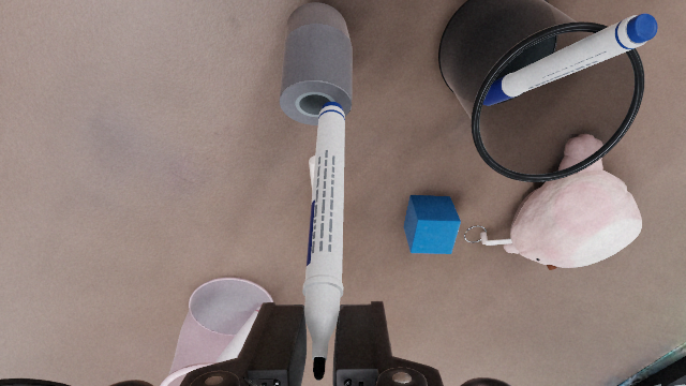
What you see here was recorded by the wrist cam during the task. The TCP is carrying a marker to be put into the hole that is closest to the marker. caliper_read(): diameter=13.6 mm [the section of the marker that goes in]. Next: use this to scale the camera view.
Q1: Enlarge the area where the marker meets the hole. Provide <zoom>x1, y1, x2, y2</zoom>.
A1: <zoom>260, 10, 440, 190</zoom>
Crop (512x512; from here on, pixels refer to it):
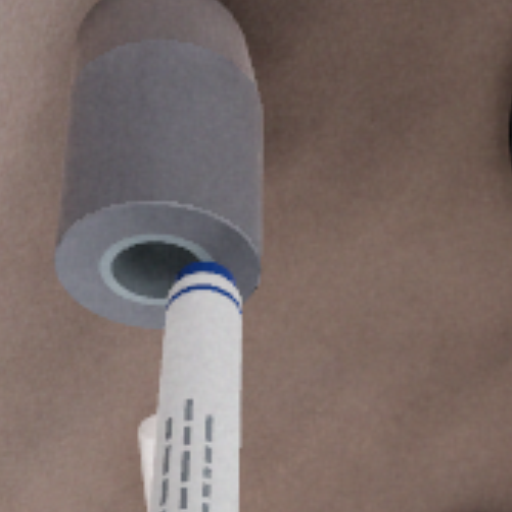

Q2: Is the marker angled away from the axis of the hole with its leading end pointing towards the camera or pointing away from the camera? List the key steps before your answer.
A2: If it were straight, the marker would be seen about 53° from end-on
It's seen about 38° from end-on
Its back end leans 53 - 38 = 15° towards the camera, so its leading end points away from the camera
Final answer: away

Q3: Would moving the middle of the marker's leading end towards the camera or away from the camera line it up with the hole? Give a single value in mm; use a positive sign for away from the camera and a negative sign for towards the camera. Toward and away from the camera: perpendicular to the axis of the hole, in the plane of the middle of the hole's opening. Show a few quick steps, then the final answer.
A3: Leading end at (205, 284), hole at (158, 271)
Gap along the axis ≈ 10.8 mm
Pushed straight in, it lands at (206, 237)
Its miss has a component of 35.6 px towards the camera
Scale that way ≈ 3.26 px/mm
Offset = 35.6 / 3.26 = 10.9 mm
Final answer: 10.9

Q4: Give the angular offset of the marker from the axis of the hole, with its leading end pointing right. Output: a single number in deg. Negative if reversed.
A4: 1
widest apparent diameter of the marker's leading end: 62 px
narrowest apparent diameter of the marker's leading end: 49 px
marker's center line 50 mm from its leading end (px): (195, 481)
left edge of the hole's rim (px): (111, 268)
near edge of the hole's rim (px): (158, 241)
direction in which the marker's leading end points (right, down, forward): [0.02, -0.74, 0.67]
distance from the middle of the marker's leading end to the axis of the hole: 14.1 mm
